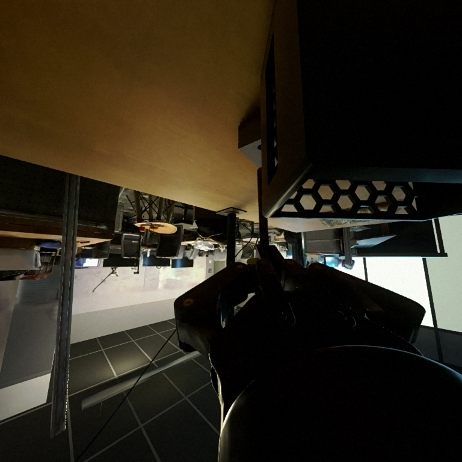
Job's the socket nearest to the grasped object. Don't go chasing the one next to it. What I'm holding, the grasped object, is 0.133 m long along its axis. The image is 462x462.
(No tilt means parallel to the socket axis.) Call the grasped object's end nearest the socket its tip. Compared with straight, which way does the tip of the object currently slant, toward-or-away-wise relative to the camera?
Away from the camera
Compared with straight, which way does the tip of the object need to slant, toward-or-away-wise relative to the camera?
Toward the camera
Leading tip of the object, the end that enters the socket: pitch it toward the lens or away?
Toward the lens
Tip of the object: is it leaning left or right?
Left.
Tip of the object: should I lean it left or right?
Right.
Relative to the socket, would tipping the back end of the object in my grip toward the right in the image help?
No
